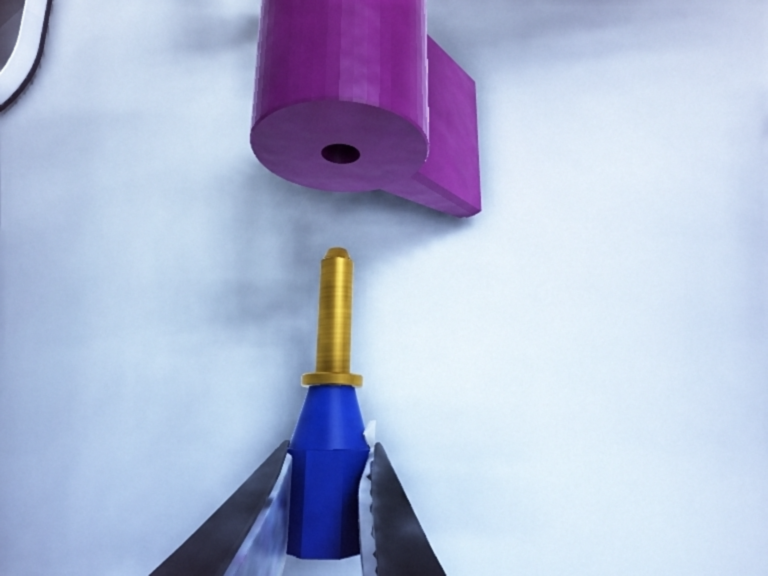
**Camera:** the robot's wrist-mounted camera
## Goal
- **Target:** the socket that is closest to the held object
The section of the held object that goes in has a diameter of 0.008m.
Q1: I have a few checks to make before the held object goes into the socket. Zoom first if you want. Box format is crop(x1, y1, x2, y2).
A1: crop(210, 40, 530, 360)
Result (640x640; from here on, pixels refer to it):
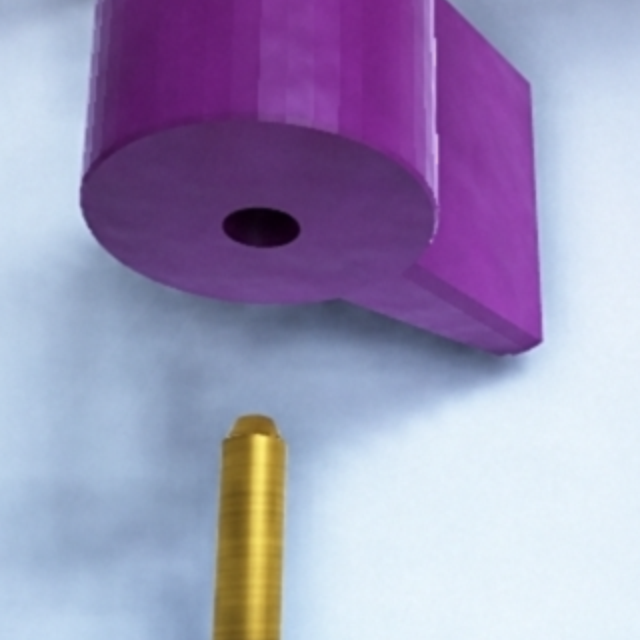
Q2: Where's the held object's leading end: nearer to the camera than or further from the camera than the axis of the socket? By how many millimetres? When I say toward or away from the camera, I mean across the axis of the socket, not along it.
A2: further, 15.6 mm
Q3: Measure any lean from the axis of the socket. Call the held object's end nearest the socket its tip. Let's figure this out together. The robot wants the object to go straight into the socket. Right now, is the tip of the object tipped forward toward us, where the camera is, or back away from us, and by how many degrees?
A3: Back away from us, 2 degrees.
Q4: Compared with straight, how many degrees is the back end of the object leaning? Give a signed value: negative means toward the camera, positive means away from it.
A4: -2°
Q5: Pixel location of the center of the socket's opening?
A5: (261, 228)
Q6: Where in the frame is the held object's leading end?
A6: (255, 419)
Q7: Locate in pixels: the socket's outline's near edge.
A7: (262, 207)
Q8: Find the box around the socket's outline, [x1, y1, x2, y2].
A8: [222, 207, 300, 247]
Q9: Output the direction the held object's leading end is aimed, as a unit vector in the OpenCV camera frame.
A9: [0.01, -0.96, 0.27]
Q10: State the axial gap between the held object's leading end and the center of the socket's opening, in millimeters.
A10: 17.2 mm
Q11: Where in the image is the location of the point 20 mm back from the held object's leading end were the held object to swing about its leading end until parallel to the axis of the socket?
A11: (250, 581)
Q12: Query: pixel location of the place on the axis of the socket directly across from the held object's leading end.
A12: (257, 373)
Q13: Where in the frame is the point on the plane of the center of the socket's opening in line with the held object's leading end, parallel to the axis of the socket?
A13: (259, 291)
